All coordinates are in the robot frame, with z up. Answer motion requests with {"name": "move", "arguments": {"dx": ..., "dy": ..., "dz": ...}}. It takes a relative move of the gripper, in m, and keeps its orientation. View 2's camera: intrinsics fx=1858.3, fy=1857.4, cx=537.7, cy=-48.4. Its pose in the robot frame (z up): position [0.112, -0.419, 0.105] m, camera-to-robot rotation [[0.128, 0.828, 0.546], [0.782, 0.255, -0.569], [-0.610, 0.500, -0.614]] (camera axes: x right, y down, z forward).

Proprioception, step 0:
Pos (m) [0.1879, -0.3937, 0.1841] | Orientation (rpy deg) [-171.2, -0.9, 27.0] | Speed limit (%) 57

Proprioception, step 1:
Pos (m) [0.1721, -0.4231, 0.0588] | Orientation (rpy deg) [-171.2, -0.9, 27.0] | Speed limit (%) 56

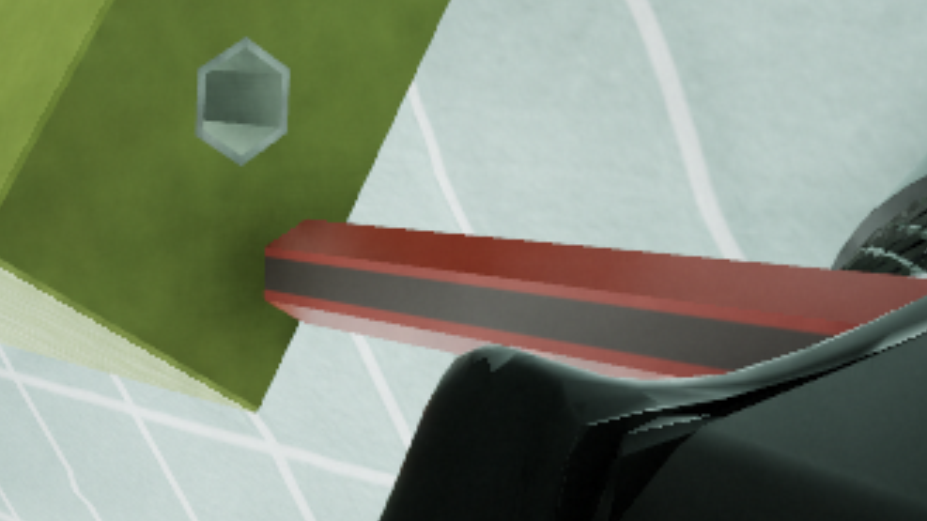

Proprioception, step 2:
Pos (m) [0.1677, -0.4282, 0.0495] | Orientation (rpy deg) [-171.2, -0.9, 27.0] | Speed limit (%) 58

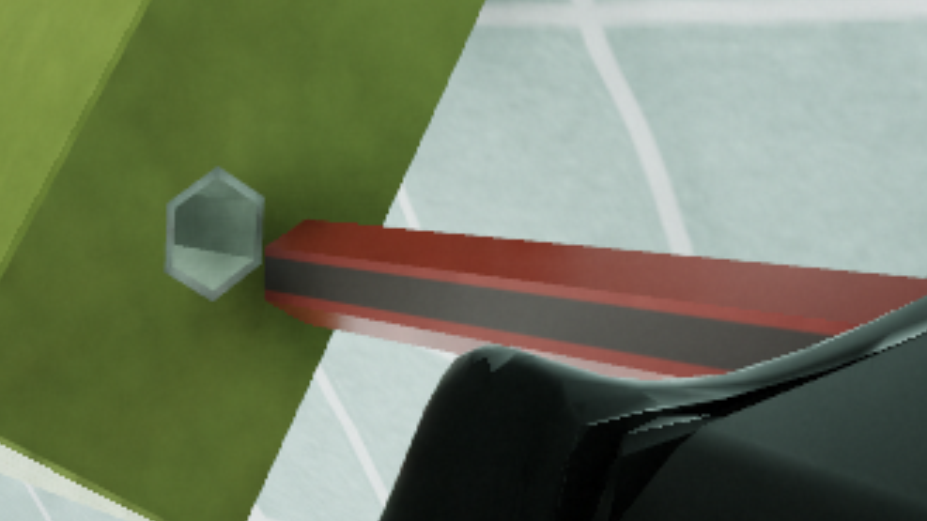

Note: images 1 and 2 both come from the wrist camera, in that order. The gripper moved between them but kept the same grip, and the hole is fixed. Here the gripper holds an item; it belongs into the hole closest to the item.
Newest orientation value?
[-171.2, -0.9, 27.0]

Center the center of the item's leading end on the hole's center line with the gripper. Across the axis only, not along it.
{"name": "move", "arguments": {"dx": -0.0054, "dy": -0.0018, "dz": 0.0035}}
